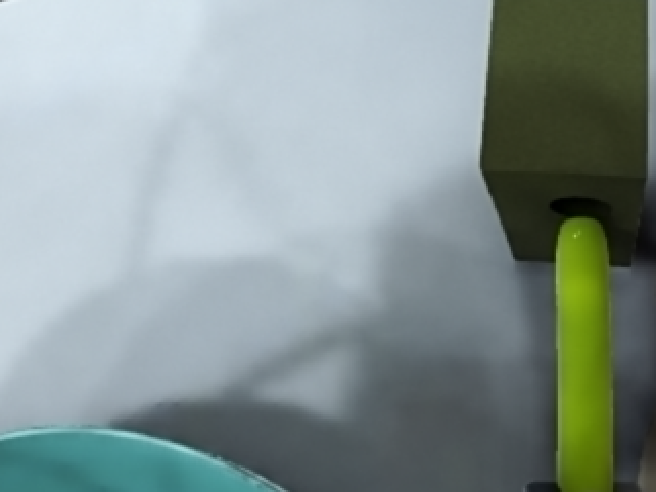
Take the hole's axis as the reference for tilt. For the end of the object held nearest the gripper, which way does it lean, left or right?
right

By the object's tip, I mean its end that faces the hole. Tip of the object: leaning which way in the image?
Left

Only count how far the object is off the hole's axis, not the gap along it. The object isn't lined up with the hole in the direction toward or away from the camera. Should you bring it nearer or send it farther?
Nearer

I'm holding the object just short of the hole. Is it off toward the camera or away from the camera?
It's off away from the camera.

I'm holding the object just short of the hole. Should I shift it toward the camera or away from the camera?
I should shift it toward the camera.
